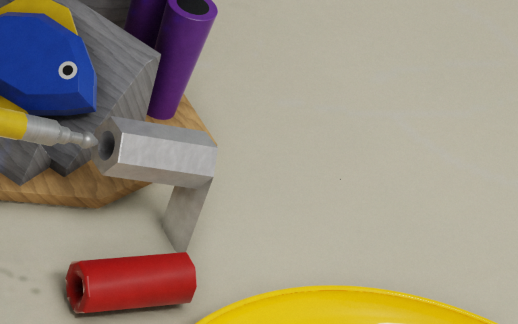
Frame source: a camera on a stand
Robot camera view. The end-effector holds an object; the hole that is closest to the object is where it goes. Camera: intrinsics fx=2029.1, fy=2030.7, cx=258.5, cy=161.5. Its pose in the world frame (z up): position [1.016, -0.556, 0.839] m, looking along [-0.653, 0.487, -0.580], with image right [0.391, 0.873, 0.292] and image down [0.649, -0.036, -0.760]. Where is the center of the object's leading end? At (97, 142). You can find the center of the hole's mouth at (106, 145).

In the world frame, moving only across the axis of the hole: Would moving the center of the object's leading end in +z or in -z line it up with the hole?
-z
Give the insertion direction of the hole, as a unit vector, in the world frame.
[0.00, 0.98, -0.21]
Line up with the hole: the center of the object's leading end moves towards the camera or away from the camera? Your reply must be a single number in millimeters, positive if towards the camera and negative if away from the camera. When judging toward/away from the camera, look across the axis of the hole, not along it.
-3.8
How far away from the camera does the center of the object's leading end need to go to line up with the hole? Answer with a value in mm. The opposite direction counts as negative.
3.8
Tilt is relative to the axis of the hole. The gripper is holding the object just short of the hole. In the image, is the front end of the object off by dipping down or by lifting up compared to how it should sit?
down
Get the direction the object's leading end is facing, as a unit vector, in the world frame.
[0.06, 0.97, -0.22]
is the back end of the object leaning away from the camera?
yes
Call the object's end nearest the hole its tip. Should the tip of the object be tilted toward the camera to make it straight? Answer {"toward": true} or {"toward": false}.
{"toward": false}
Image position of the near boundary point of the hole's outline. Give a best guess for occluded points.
(114, 146)
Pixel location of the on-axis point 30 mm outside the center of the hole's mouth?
(32, 134)
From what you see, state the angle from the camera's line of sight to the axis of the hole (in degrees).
58
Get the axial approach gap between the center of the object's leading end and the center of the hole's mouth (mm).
6.2
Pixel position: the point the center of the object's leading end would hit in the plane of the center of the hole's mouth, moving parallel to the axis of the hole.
(112, 144)
